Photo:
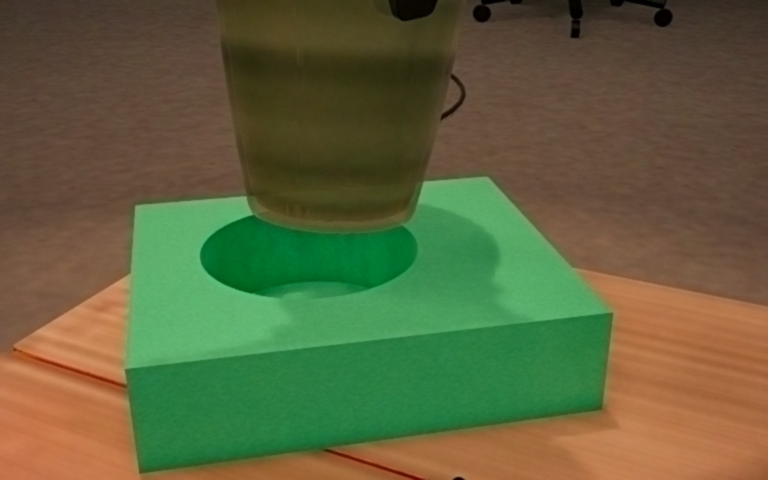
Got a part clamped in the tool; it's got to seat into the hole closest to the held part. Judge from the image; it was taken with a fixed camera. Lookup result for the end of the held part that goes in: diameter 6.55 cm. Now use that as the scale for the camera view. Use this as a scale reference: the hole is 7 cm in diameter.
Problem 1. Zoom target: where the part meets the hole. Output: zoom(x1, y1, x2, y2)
zoom(70, 0, 530, 460)
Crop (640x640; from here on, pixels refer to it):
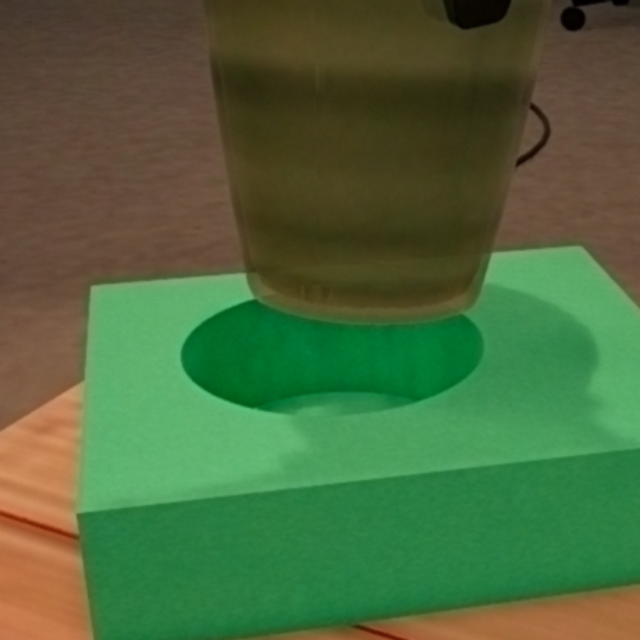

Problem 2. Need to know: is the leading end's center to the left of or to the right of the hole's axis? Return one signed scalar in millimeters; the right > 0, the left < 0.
7.4

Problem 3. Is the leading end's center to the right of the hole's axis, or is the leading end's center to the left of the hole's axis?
Right

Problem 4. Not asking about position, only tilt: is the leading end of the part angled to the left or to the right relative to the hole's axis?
Left

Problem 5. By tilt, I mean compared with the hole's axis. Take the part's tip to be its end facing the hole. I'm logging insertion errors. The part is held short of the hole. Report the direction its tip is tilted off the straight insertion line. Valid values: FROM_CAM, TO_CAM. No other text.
TO_CAM

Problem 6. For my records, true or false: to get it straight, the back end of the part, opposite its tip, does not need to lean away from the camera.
True

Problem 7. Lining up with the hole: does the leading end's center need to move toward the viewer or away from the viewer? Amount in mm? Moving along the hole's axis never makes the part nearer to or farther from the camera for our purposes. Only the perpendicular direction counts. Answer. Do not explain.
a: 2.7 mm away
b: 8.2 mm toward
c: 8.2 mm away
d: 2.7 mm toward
b

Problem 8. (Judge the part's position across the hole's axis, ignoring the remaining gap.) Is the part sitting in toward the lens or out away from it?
out
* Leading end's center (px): (364, 297)
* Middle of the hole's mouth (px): (333, 344)
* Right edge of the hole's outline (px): (483, 339)
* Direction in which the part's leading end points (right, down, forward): [-0.06, 0.96, 0.27]
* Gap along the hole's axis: 8.1 mm
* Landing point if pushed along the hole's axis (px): (364, 328)
